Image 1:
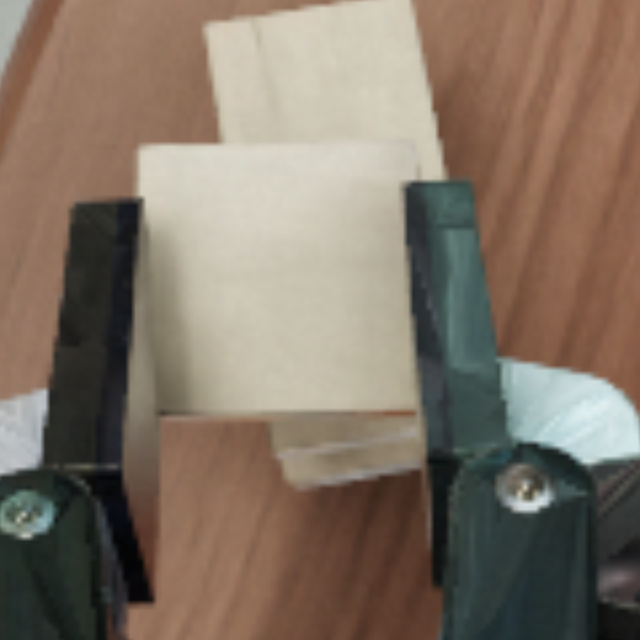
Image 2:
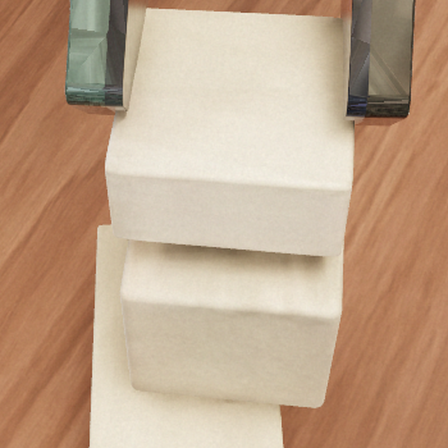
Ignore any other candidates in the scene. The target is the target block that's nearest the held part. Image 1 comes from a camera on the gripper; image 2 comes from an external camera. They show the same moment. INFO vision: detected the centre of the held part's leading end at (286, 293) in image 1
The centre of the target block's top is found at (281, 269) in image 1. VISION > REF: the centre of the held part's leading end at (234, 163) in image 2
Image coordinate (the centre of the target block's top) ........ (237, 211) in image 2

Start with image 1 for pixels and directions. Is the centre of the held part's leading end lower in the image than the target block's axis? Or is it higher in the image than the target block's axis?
Lower
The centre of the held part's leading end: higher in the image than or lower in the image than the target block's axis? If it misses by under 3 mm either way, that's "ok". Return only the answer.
Lower
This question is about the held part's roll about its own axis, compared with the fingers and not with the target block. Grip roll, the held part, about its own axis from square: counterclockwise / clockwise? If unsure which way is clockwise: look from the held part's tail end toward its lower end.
Clockwise
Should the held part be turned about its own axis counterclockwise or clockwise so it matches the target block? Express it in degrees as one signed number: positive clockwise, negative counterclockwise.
-1
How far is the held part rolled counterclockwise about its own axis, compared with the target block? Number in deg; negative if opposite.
-1
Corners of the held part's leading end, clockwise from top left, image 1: (152, 170), (414, 162), (426, 416), (154, 423)
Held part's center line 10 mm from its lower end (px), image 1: (281, 281)
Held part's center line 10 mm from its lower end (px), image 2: (235, 114)
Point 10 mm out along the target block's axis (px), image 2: (237, 167)
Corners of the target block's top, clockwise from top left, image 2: (145, 122), (347, 133), (343, 315), (117, 296)
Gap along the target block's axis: 6 mm
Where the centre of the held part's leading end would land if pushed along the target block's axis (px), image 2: (234, 189)
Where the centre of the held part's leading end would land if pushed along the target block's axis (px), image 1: (289, 300)
